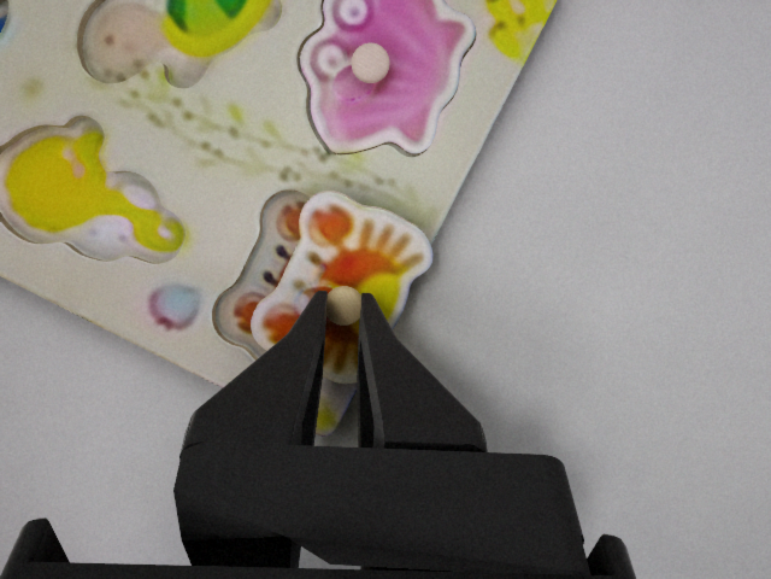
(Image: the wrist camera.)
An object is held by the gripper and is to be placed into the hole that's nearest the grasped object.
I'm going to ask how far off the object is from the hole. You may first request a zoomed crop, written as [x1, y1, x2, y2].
[60, 99, 540, 579]
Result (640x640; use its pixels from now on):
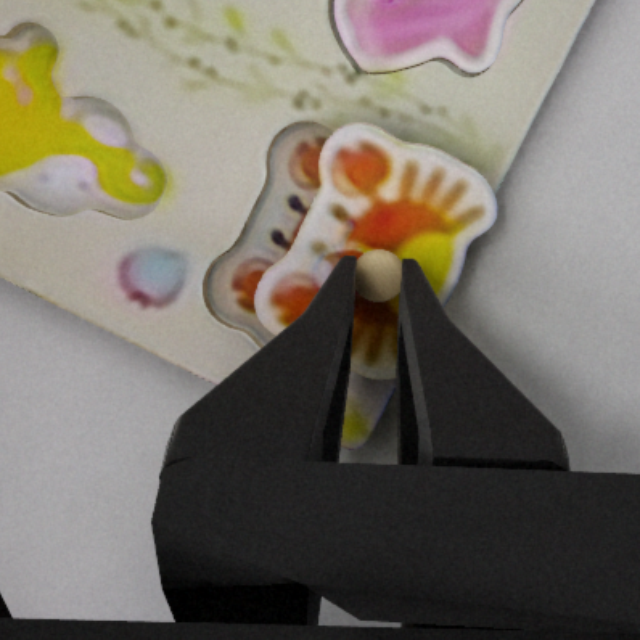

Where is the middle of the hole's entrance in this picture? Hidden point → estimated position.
(314, 248)

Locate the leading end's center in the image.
(373, 252)

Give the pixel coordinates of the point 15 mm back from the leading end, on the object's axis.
(373, 272)

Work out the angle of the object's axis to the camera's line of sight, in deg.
17 deg

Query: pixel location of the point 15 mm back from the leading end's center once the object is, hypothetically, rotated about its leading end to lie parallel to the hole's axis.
(364, 256)

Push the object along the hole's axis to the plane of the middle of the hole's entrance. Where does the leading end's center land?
(378, 250)

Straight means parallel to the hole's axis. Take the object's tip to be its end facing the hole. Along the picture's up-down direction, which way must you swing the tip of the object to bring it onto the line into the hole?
Downward

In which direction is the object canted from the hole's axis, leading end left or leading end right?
left

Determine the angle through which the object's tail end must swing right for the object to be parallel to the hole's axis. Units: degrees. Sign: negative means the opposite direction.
-7

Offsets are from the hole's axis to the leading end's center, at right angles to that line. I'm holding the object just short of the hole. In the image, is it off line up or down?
down

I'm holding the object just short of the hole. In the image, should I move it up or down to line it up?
up

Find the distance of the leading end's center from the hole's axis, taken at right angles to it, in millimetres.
16.1 mm
